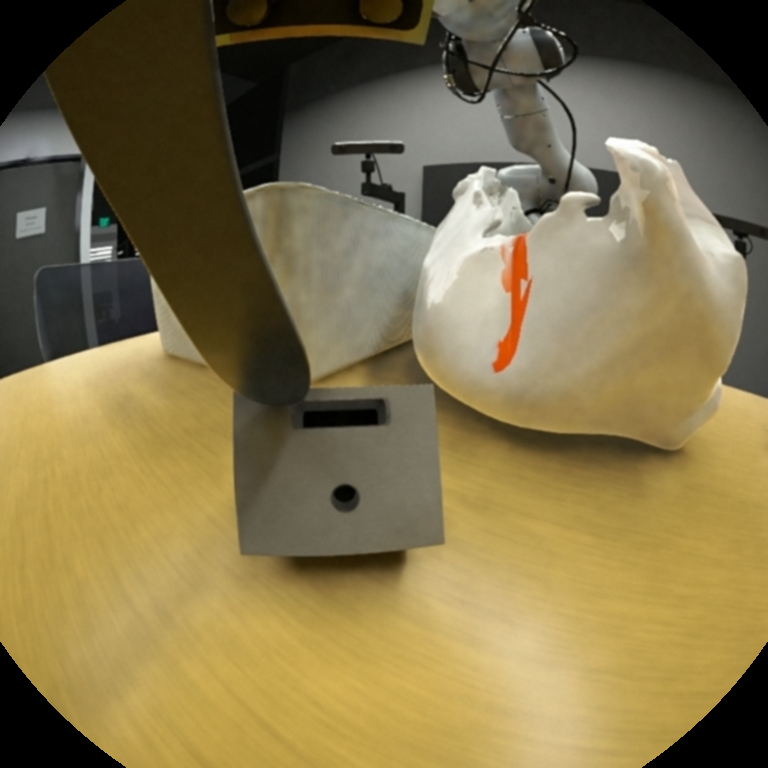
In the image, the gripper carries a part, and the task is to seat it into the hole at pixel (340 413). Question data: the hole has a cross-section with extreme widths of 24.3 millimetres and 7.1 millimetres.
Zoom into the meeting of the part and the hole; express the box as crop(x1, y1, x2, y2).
crop(90, 160, 420, 490)
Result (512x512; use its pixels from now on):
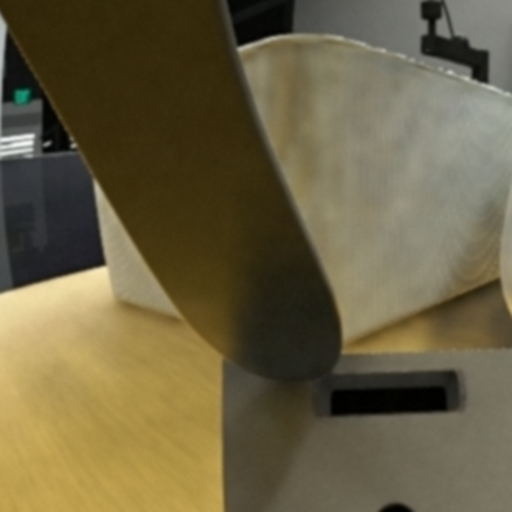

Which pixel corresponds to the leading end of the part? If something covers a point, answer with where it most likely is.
x=296, y=376

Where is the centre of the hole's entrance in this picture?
x=389, y=392

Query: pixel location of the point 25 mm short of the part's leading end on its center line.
x=260, y=318

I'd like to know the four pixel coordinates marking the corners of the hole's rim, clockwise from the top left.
x=318, y=374, x=457, y=369, x=460, y=410, x=319, y=415

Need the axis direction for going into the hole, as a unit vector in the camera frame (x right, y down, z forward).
[-0.14, 0.23, 0.96]

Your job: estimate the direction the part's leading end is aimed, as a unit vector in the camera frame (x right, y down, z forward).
[-0.12, 0.34, 0.93]

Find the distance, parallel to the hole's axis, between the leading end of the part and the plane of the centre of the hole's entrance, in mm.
Unclear from nearly end-on: roughly 0 to 7 mm. A look from the side would help.

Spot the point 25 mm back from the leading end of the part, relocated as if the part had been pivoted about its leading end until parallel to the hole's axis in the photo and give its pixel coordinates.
x=260, y=340

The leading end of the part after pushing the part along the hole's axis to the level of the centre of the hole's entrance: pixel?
x=297, y=378

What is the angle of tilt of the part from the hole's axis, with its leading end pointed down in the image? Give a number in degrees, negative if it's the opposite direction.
7

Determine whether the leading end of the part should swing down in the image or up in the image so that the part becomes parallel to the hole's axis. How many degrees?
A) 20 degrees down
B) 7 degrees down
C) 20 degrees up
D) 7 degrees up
D

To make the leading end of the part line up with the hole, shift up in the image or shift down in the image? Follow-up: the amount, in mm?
Down, 2.0 mm

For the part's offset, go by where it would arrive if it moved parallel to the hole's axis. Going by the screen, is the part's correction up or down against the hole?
The correction is down on the screen.

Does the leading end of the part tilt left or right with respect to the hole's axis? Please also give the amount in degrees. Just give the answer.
Right, 1 degree

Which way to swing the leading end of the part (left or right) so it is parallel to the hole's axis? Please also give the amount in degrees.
Left, 1 degree
